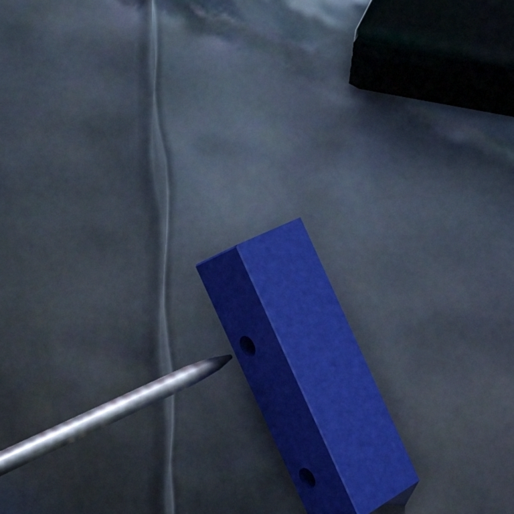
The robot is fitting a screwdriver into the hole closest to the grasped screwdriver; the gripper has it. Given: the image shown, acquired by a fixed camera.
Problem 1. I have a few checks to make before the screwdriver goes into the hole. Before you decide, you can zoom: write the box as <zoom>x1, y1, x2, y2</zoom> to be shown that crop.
<zoom>150, 300, 260, 410</zoom>
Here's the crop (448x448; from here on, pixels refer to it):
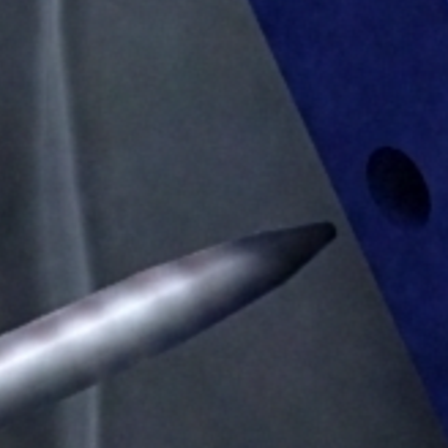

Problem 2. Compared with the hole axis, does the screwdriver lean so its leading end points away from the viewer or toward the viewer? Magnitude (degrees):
0.8° away

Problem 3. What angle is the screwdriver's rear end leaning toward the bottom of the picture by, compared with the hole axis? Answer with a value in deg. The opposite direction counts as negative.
-1.1

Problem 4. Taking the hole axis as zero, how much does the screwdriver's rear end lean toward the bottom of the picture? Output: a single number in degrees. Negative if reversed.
-1.1

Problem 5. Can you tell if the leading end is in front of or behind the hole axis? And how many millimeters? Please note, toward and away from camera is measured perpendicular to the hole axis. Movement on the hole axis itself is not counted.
1.6 mm behind

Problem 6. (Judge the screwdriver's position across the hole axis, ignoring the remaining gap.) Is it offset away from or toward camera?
Away
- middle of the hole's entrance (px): (398, 189)
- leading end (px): (330, 230)
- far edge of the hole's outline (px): (373, 201)
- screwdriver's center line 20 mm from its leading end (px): (118, 329)
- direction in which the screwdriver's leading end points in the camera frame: [0.72, -0.30, 0.63]
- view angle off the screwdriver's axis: 53.8°
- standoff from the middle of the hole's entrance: 5.9 mm
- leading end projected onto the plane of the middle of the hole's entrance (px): (389, 200)
